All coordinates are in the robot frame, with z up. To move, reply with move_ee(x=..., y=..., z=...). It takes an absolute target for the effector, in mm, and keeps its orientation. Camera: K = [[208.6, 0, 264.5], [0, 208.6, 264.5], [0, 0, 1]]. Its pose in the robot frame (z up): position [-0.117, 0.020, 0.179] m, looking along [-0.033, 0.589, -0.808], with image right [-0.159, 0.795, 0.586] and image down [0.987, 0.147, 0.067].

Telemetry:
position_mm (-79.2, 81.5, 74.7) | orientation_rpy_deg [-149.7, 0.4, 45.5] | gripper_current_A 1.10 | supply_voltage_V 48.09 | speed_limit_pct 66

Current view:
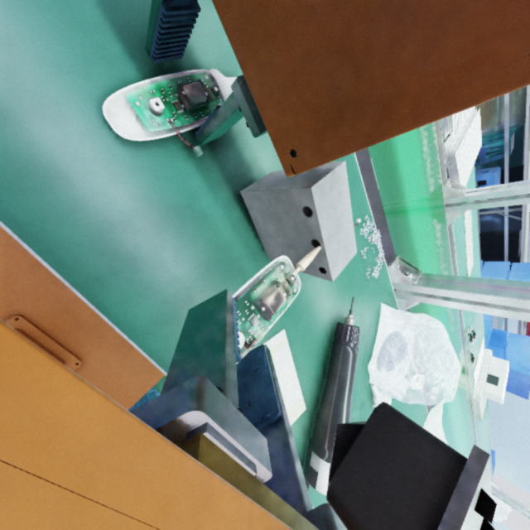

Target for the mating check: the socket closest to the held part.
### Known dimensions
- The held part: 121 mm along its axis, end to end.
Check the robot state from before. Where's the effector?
(-79.2, 81.5, 74.7)

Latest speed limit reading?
66%

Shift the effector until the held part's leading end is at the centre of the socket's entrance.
move_ee(x=-81.8, y=80.9, z=71.3)
